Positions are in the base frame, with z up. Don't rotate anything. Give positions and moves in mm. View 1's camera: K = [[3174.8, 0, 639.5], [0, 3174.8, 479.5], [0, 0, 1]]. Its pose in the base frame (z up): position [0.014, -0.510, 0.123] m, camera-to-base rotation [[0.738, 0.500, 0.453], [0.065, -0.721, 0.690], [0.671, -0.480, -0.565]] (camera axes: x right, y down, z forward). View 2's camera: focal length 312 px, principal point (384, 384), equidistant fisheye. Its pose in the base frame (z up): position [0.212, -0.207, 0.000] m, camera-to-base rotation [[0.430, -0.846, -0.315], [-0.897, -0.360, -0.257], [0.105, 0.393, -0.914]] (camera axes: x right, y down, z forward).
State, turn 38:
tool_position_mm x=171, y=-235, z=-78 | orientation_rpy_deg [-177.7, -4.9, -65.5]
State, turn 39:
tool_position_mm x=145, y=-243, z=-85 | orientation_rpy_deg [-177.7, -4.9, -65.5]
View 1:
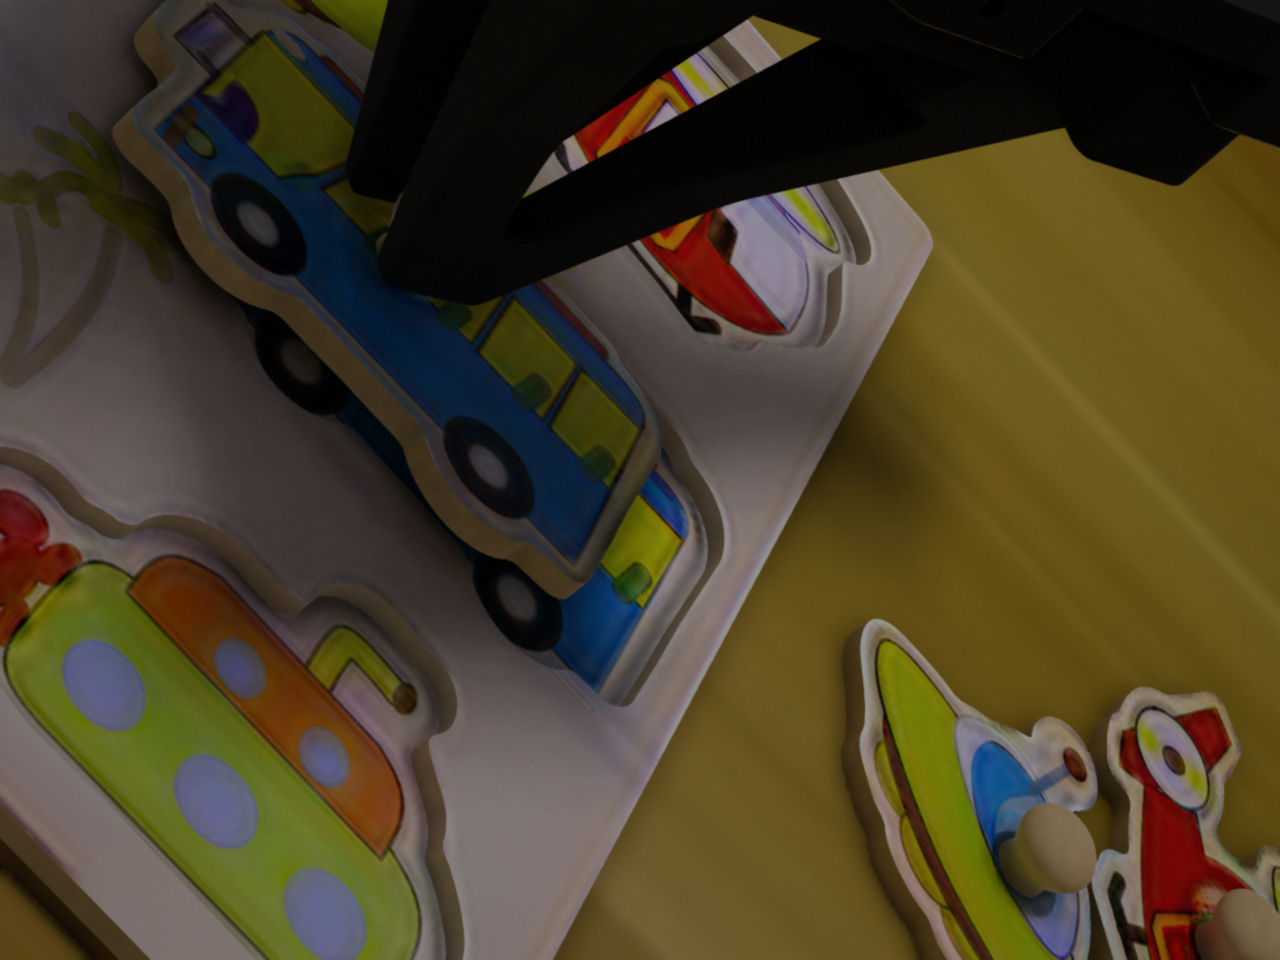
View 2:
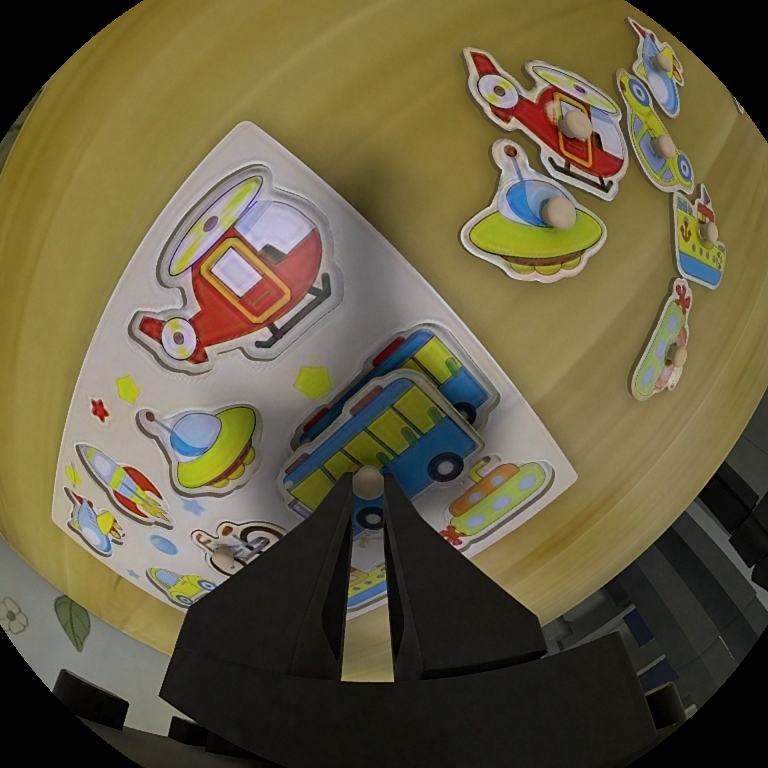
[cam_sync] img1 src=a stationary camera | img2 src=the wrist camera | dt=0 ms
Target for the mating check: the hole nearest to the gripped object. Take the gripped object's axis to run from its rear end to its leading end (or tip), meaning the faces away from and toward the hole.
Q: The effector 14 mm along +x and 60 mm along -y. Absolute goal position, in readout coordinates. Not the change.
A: x=159, y=-303, z=-85
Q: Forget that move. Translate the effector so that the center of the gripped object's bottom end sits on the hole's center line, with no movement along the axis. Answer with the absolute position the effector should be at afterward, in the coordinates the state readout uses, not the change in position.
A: x=161, y=-244, z=-85
